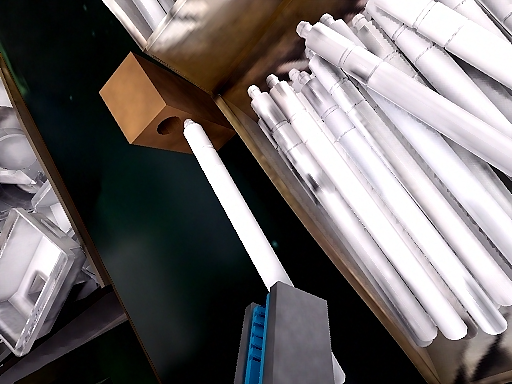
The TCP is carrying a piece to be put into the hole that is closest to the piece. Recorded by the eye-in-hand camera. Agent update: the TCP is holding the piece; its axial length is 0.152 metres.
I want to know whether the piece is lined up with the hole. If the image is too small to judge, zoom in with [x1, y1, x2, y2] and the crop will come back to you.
[140, 80, 250, 190]
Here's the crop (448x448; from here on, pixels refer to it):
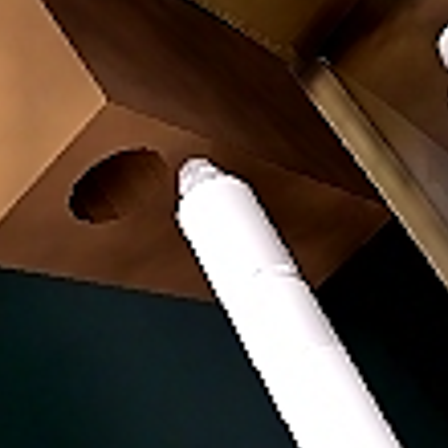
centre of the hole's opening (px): (119, 186)
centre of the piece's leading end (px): (196, 173)
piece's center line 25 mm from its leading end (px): (258, 284)
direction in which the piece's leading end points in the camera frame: [-0.46, -0.74, 0.48]
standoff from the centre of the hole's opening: 1.8 mm
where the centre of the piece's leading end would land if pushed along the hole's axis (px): (190, 164)
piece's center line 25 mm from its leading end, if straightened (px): (282, 300)
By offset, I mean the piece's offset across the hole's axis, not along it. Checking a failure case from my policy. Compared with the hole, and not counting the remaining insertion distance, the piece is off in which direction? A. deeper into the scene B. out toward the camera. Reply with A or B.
A
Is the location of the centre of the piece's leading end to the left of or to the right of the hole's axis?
right
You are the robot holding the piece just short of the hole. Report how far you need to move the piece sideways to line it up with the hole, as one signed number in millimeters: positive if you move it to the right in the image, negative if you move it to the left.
-10.6 mm
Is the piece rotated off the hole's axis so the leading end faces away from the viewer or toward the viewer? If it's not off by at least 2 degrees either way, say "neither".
away
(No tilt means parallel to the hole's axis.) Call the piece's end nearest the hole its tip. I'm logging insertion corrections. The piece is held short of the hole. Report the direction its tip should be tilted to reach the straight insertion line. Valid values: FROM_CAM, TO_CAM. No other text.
TO_CAM
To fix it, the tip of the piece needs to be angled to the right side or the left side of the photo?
It needs to be angled to the left side.
